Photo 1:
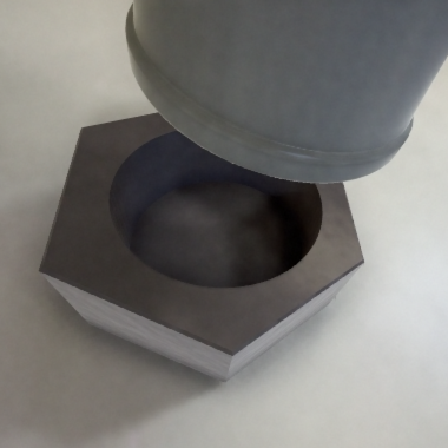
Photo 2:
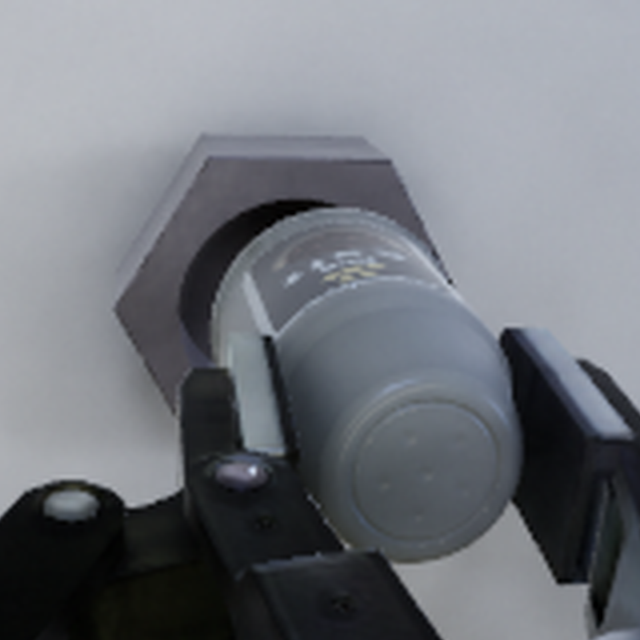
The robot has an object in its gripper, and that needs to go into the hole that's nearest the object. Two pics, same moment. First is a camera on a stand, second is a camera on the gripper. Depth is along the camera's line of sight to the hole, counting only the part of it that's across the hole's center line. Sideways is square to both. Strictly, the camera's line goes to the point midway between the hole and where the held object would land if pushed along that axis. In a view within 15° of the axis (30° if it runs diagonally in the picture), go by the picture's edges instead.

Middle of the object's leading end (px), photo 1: (284, 86)
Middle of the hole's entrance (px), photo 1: (227, 195)
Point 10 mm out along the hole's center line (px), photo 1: (229, 167)
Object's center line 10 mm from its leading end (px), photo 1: (300, 25)
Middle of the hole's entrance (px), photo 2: (293, 312)
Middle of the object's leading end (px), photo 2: (331, 326)
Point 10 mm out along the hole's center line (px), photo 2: (299, 327)
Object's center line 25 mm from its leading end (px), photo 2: (357, 366)
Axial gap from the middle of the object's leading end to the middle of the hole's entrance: 33 mm
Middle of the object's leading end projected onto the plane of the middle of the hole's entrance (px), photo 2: (306, 278)
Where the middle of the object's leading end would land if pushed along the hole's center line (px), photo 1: (258, 203)

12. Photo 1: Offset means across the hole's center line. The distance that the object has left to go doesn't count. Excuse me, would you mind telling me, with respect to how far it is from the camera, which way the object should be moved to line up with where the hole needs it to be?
Farther from the camera

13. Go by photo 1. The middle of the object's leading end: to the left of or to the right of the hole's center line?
Right

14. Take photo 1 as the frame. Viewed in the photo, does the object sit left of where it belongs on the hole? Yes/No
No

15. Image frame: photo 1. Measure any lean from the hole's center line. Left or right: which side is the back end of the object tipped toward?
Right

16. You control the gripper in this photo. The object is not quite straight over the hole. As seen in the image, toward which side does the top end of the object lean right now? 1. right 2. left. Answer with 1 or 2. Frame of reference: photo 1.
1

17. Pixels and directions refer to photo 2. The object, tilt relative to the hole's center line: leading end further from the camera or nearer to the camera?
Further

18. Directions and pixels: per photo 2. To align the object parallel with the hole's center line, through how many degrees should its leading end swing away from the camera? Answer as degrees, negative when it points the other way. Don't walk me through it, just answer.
-2
